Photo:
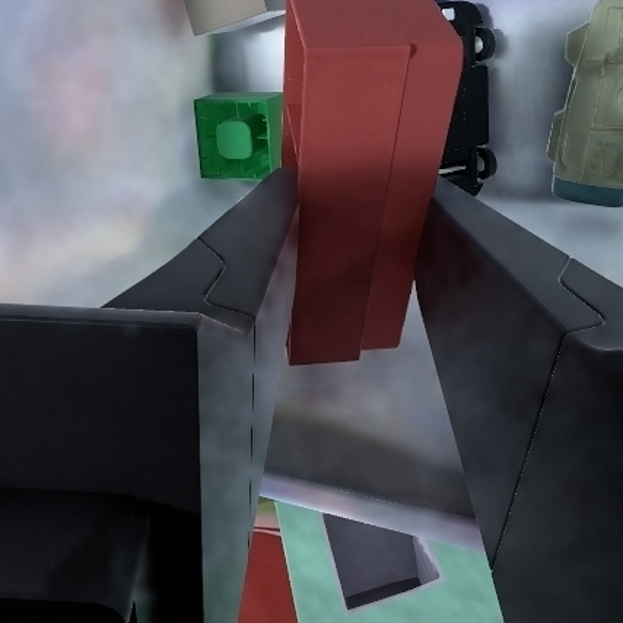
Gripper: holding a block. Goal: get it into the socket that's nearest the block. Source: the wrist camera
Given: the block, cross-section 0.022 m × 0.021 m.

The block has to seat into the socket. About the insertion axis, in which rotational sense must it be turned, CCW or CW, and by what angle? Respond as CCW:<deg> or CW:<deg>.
CCW:5.8
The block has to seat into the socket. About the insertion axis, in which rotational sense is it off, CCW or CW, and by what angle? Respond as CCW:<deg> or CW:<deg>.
CW:5.8
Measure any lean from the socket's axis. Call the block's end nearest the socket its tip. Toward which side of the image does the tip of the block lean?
Left
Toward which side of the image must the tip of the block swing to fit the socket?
Right
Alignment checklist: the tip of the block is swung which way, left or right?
left
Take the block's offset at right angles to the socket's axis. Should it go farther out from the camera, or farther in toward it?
Farther in toward the camera, 7.4 mm.
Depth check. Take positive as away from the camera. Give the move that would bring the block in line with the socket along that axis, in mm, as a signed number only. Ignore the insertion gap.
-7.4
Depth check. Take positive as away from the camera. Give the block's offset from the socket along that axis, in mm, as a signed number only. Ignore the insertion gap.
+7.4
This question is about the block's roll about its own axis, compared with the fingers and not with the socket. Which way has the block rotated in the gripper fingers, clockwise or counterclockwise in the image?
Counterclockwise
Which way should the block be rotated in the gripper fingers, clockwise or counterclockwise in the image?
Clockwise
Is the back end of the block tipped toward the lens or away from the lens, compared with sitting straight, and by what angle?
Toward the lens, 10.7°
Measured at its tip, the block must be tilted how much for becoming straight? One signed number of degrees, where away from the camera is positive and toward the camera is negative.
-10.7°
